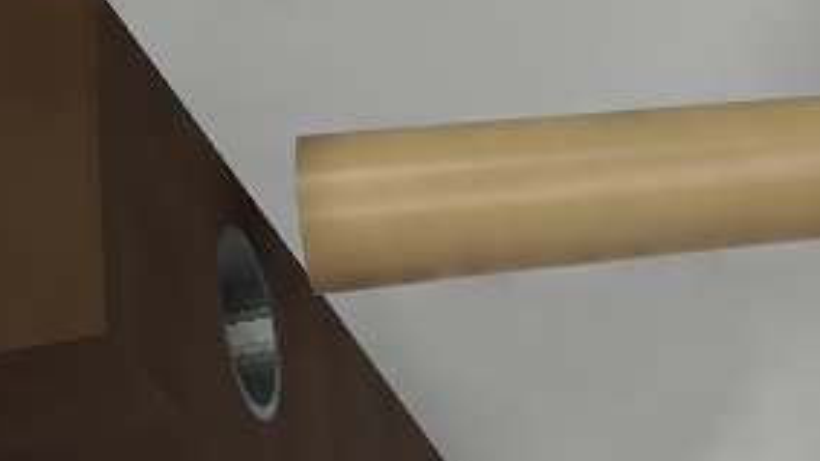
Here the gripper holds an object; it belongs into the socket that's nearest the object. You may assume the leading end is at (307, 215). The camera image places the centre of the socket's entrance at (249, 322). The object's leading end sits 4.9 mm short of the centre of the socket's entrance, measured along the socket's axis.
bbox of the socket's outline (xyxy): [221, 238, 276, 407]
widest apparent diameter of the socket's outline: 172 px
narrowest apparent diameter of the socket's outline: 45 px
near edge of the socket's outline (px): (226, 328)
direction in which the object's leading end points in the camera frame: [-0.99, 0.10, -0.12]
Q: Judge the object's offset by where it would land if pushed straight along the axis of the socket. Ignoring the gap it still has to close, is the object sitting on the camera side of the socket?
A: No
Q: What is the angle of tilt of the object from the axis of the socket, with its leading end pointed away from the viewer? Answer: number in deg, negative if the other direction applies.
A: -7
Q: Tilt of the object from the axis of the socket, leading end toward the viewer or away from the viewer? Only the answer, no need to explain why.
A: toward
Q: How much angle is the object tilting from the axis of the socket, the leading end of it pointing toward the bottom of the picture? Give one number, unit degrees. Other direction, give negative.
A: -5
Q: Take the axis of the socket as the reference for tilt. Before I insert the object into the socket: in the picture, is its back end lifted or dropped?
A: Dropped
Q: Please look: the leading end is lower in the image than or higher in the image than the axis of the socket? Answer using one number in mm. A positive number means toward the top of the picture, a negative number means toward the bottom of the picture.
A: +7.6
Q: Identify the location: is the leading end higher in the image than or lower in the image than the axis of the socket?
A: higher
